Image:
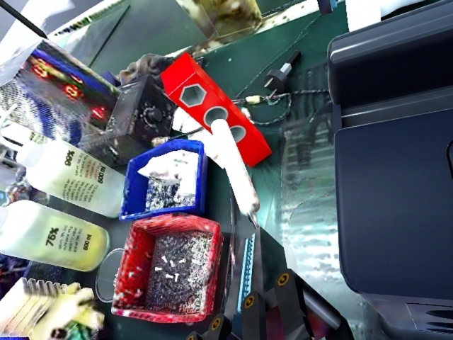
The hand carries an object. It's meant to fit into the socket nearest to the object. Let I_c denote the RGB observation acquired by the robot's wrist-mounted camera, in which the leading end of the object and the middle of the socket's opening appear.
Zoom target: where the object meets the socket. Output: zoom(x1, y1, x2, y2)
zoom(170, 80, 270, 180)
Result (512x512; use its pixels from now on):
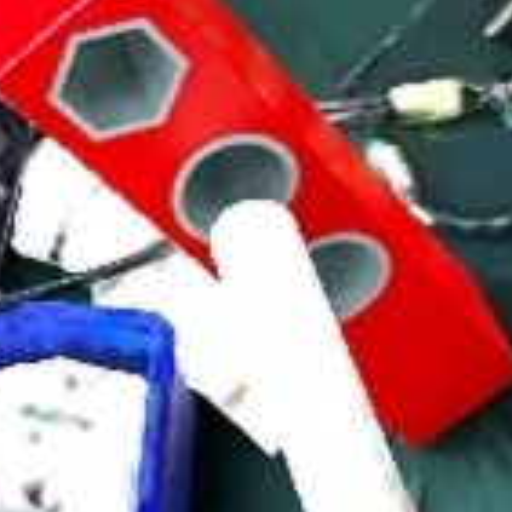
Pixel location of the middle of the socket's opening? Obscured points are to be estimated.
(235, 190)
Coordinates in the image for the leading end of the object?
(248, 226)
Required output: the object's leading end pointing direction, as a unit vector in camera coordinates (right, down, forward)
[-0.27, -0.72, 0.64]
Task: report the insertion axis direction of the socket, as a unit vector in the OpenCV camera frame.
[-0.30, -0.72, 0.62]
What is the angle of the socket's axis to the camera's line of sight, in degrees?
41°
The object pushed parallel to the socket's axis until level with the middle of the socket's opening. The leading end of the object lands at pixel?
(228, 182)
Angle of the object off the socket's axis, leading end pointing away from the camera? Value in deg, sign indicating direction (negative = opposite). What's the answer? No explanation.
+1
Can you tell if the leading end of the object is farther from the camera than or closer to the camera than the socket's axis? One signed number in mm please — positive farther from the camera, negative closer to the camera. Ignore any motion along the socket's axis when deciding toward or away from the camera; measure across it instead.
-2.8
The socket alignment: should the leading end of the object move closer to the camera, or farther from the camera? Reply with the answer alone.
Farther
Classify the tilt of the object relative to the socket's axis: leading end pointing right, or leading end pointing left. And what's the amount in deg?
Right, 2°
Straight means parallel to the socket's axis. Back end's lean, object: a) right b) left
b
